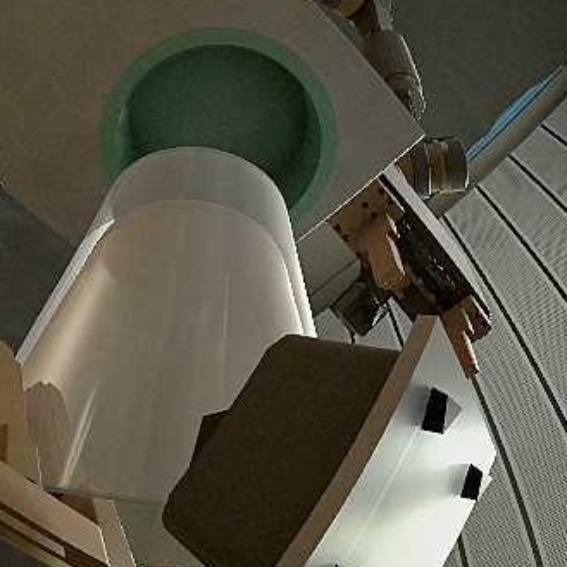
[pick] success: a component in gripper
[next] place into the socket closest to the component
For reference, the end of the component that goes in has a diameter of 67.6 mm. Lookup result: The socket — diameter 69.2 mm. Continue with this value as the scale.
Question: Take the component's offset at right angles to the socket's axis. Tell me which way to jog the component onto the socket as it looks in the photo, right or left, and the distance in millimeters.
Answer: Right, 7 millimeters

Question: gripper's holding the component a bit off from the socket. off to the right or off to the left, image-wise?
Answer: to the left

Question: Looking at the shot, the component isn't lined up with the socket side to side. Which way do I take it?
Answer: Right

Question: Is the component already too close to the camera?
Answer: No

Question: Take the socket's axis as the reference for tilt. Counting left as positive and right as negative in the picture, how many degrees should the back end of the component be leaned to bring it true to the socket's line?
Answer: -3.9°

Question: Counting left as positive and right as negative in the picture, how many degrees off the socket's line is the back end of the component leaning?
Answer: 3.9°

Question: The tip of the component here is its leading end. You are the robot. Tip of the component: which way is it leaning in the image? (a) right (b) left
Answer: a

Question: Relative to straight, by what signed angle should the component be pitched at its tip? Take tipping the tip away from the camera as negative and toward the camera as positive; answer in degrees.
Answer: -16.9°

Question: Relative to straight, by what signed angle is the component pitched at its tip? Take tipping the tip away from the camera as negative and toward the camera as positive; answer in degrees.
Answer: +16.9°
